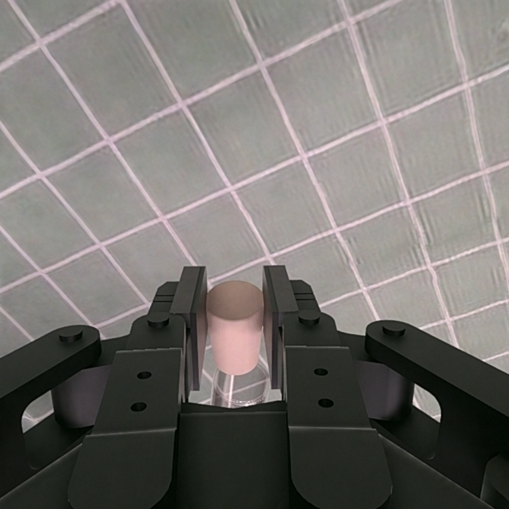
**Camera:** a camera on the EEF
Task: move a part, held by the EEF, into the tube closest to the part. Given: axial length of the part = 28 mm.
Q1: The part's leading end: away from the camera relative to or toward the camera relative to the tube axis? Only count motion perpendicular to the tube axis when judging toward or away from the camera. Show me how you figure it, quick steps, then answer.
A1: Leading end at (236, 358), tube at (242, 378)
Gap along the axis ≈ 1.2 mm
Pushed straight in, it lands at (235, 360)
Its miss has a component of 17.2 px away from the camera
Scale that way ≈ 2.3 px/mm
Offset = 17.2 / 2.3 = 7.5 mm
=> away

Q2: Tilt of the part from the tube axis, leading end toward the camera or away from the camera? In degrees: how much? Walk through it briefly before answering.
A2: If it were straight, the part would be seen about 41° from end-on
It's seen about 40° from end-on
Its back end leans 41 - 40 = 1° toward the camera, so its leading end points away from the camera
=> away, 1°

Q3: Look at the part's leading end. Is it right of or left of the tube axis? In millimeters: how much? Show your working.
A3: Leading end at (236, 358), tube at (242, 378)
Gap along the axis ≈ 1.2 mm
Pushed straight in, it lands at (235, 360)
Its miss has a component of 9.0 px left
Scale that way ≈ 2.94 px/mm
Offset = 9.0 / 2.94 = 3.1 mm
=> left, 3.1 mm

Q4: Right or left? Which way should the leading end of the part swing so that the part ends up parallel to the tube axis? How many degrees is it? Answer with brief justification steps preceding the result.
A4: Leading end at (236, 358)
20 mm back along its center line: (235, 317)
If it were straight, that would be at (242, 316)
The difference has a component of 7.1 px left
At about 3.12 px/mm, that's 7.1 / 3.12 = 2.3 mm
Its back end leans asin(2.3 / 20) = 7° that way, so its leading end points right
=> left, 7°

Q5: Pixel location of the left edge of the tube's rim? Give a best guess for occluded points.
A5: (216, 374)

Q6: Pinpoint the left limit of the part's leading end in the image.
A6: (213, 356)

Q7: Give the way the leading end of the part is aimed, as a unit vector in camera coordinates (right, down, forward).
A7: [-0.01, 0.78, 0.62]

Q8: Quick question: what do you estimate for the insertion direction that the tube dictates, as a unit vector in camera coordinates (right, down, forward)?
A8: [-0.12, 0.79, 0.60]

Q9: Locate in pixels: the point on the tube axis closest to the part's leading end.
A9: (242, 376)
